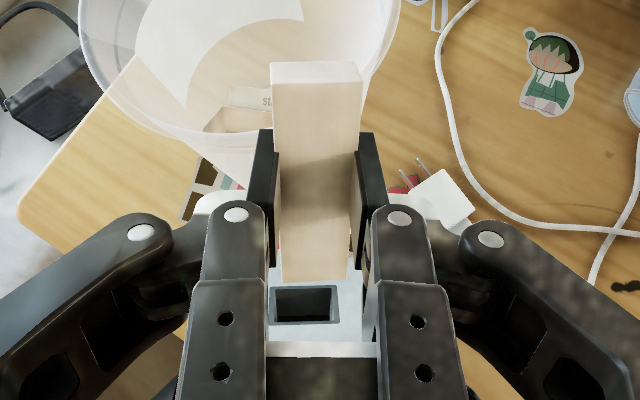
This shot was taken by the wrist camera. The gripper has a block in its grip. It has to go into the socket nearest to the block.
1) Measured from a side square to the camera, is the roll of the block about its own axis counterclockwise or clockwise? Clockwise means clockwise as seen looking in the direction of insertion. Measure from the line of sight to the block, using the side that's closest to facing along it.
Counterclockwise
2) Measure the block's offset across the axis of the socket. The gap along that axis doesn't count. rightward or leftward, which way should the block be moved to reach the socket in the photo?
leftward
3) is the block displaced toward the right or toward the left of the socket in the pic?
toward the right
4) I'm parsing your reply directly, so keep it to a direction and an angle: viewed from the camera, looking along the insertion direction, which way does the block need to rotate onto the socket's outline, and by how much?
clockwise 3°
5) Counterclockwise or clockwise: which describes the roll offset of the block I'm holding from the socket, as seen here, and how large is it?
Counterclockwise, 3°.
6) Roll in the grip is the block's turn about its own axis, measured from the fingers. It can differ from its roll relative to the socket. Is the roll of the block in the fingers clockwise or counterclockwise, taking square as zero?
Counterclockwise
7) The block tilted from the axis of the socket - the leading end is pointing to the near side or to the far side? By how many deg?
7° to the near side
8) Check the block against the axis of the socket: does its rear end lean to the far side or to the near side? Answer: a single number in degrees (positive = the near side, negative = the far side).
-7
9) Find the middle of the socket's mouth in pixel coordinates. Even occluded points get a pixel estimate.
(303, 304)
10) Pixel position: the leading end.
(312, 267)
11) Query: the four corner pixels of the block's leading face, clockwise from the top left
(280, 254), (340, 250), (346, 279), (281, 284)
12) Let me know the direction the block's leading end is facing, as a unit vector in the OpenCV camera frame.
[-0.02, 0.77, 0.63]
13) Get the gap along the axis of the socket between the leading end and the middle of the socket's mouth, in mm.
26.0
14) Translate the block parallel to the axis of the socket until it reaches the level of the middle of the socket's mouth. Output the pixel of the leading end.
(311, 303)
